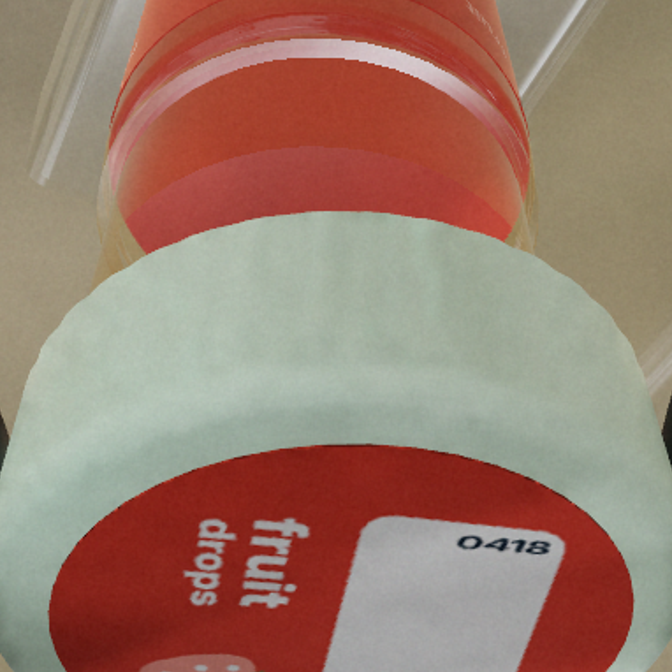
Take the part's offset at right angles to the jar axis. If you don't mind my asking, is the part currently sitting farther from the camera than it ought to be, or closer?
closer

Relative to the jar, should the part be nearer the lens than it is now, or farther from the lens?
Farther

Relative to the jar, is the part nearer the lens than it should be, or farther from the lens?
Nearer

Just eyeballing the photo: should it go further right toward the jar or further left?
It should go further left.

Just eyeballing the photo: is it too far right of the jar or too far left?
It's too far right.

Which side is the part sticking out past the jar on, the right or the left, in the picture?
right
